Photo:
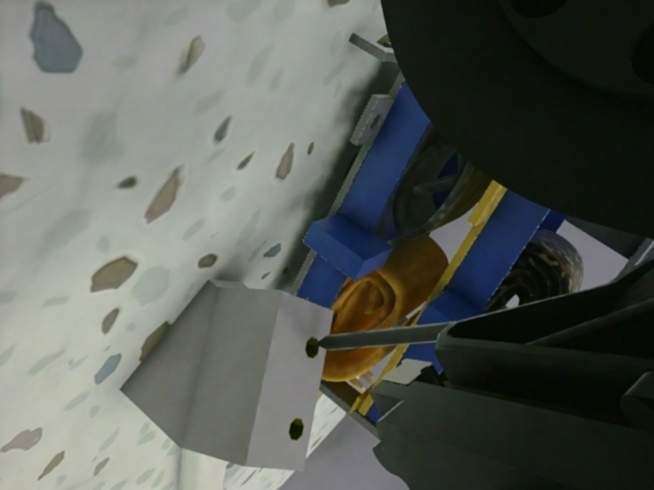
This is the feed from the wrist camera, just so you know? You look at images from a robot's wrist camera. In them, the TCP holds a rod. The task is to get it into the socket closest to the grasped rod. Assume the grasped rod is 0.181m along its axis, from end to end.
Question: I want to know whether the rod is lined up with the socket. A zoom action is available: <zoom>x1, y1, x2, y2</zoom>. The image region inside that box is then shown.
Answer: <zoom>280, 270, 390, 380</zoom>
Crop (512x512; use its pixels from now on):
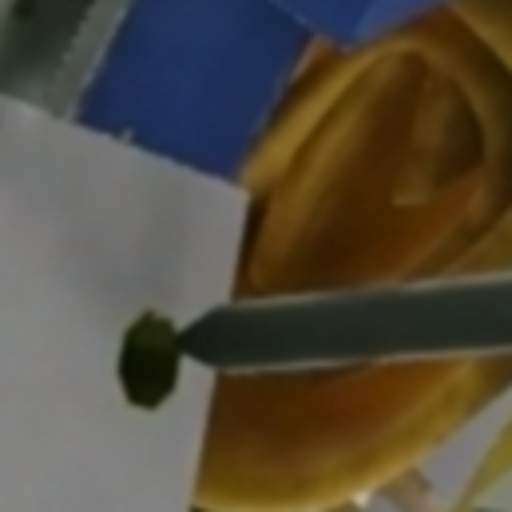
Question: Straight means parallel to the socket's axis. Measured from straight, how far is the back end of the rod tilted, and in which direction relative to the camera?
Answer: 16°, toward the camera
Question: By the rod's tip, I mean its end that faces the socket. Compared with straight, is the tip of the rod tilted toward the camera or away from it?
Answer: The tip is tilted 16° away from the camera.
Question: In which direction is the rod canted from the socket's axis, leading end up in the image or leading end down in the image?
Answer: down
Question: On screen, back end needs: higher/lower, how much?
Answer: Lower, 7°
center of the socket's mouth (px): (150, 360)
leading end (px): (181, 342)
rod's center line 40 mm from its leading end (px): (452, 317)
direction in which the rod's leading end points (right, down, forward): [-0.58, 0.17, 0.79]
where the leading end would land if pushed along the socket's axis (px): (150, 338)
